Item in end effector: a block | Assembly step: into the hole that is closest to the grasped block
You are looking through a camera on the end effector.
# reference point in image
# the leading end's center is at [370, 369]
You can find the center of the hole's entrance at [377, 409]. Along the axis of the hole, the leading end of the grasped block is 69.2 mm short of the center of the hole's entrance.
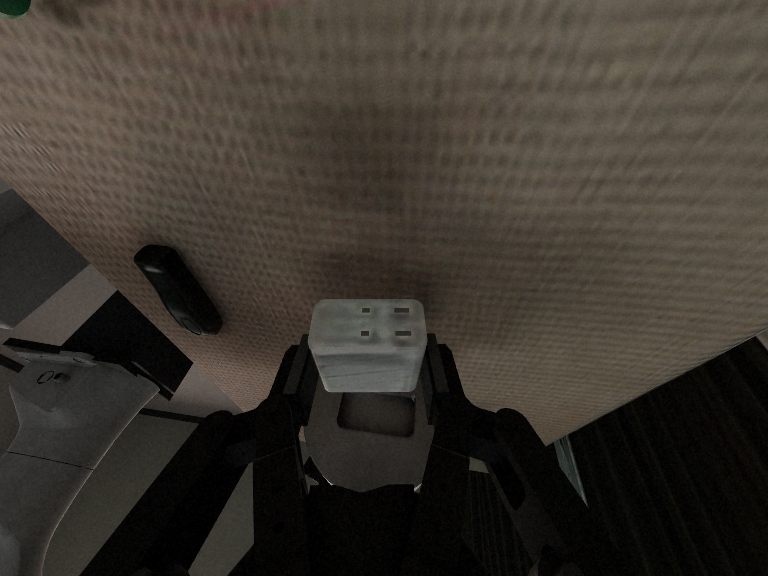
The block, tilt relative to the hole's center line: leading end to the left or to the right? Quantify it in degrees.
0 degrees
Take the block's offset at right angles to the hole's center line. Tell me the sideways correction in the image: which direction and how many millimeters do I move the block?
Right, 4 mm
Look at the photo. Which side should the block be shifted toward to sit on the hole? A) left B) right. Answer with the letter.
B
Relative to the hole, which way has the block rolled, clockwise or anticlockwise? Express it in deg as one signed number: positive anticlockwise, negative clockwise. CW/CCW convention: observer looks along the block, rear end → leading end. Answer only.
8
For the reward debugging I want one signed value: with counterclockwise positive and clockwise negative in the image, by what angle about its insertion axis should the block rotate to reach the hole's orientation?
-8°
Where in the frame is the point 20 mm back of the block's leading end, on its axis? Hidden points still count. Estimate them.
[369, 353]
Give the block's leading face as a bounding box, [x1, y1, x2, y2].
[322, 348, 417, 393]
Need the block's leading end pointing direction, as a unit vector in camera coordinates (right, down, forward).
[-0.01, 0.65, 0.76]
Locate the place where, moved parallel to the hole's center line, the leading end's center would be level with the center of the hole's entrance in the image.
[372, 409]
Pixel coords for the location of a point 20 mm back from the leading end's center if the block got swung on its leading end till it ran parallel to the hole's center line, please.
[369, 352]
